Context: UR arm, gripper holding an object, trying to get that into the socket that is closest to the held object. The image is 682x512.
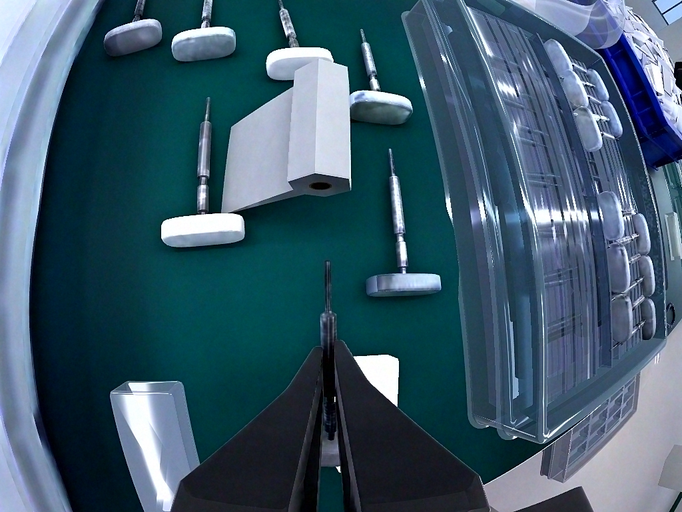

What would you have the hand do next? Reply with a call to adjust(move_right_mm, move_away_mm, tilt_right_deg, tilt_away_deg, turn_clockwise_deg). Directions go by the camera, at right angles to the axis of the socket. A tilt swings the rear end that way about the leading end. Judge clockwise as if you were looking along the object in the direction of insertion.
adjust(-2.5, -2.8, -1, -13, 0)
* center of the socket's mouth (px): [320, 186]
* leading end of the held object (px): [327, 260]
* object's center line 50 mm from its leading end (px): [329, 392]
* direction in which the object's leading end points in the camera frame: [-0.01, -1.00, -0.10]
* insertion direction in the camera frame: [-0.01, -0.99, 0.14]
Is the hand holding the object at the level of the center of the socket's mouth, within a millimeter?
no
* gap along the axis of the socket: 25.2 mm
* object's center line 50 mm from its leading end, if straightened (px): [328, 405]
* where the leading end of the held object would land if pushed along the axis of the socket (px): [327, 189]
